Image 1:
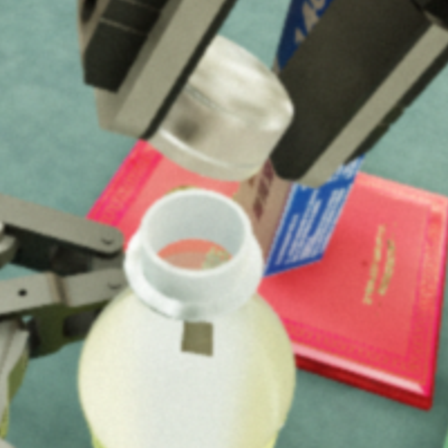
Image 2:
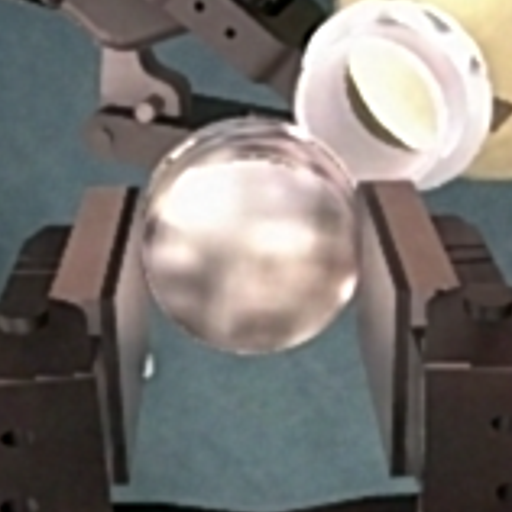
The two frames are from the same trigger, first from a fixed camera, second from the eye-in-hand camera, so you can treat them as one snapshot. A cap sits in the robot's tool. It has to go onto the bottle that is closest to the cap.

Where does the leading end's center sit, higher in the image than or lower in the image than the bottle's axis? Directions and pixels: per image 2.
Lower
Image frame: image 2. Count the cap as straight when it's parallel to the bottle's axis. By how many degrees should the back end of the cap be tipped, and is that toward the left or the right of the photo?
26°, toward the left.
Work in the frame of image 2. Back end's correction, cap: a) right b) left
b
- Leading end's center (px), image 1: [194, 125]
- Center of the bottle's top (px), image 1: [196, 229]
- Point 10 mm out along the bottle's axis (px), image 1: [198, 199]
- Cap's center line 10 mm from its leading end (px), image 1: [221, 82]
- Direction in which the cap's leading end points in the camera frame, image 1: [-0.52, 0.70, 0.49]
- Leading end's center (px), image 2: [251, 221]
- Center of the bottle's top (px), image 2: [368, 115]
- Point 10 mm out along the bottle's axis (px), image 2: [343, 135]
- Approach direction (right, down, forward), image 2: [0.43, -0.32, 0.84]
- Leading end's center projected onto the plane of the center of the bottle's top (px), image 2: [351, 139]
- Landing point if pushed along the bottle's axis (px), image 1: [187, 245]
